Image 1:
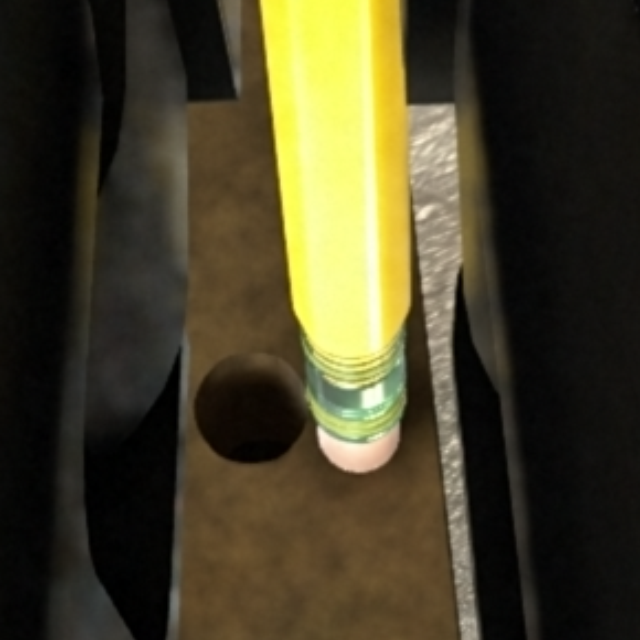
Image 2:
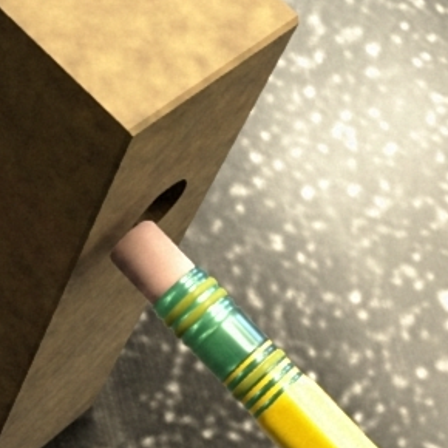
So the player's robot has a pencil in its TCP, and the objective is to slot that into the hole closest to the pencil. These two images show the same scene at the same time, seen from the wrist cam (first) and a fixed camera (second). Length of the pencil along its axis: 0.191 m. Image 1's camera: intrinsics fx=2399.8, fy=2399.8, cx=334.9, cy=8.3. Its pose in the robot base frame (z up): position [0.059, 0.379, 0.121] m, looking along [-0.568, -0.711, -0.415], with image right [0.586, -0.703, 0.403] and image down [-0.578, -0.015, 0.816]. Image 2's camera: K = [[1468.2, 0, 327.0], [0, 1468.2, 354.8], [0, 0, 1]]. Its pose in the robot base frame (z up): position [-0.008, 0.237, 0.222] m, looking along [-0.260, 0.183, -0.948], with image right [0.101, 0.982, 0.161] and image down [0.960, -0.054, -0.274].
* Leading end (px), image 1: (359, 436)
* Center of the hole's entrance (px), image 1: (251, 407)
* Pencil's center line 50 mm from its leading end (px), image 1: (341, 127)
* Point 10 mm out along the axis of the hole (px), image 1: (245, 367)
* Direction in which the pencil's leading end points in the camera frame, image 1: [0.03, 0.52, 0.85]
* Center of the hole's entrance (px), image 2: (158, 209)
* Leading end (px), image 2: (127, 237)
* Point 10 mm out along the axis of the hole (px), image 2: (221, 269)
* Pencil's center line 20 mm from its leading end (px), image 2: (255, 371)
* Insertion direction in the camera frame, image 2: [-0.72, -0.69, 0.08]
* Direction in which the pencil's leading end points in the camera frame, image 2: [-0.69, -0.73, 0.01]
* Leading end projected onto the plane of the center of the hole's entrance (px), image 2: (118, 227)
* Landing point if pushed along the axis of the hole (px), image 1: (359, 442)
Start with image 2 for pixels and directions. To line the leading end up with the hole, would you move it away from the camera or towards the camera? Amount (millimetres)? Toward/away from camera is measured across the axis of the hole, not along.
Away, 8 mm
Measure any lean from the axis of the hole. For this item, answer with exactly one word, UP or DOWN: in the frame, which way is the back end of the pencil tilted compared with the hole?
DOWN
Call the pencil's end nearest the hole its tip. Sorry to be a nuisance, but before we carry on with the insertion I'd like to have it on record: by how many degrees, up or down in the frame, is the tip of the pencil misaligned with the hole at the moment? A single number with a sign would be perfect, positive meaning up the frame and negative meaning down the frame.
+3°
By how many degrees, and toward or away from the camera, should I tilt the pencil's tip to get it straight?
4 degrees, away from the camera.
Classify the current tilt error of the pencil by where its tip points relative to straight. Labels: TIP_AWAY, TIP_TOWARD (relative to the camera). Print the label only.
TIP_TOWARD
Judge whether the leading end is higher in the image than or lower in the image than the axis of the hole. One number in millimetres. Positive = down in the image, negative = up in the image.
5
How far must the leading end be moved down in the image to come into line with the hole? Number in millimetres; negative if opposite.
-5
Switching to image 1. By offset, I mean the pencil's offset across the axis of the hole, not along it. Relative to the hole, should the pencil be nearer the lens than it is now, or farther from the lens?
Farther
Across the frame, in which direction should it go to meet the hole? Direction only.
left
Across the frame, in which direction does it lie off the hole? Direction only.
right
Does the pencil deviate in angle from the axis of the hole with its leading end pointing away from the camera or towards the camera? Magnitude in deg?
Towards, 5 degrees
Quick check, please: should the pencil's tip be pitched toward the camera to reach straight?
No
